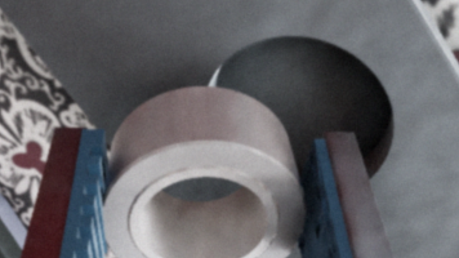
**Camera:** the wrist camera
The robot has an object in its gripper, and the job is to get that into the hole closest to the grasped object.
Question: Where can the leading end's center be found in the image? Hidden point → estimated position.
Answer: (200, 161)

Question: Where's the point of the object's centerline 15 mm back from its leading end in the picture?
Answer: (203, 210)

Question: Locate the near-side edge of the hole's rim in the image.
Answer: (330, 43)

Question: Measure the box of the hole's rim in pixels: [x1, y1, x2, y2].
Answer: [203, 36, 393, 202]

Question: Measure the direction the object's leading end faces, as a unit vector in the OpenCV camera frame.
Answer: [-0.04, -0.54, 0.84]

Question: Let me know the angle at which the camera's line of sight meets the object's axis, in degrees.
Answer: 40°

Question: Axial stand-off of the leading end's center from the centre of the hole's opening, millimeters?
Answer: 14 mm

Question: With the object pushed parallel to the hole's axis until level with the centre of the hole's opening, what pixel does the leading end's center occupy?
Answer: (216, 130)

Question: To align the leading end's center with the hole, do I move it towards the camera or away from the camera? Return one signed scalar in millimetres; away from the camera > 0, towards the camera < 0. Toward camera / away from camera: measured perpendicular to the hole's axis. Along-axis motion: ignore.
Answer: -9

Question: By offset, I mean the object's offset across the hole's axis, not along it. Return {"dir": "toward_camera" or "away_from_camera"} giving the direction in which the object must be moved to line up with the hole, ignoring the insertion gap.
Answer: {"dir": "toward_camera"}

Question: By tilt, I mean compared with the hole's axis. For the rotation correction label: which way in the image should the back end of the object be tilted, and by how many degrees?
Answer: Left, 19°

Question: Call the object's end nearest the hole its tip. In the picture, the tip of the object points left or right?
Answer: left
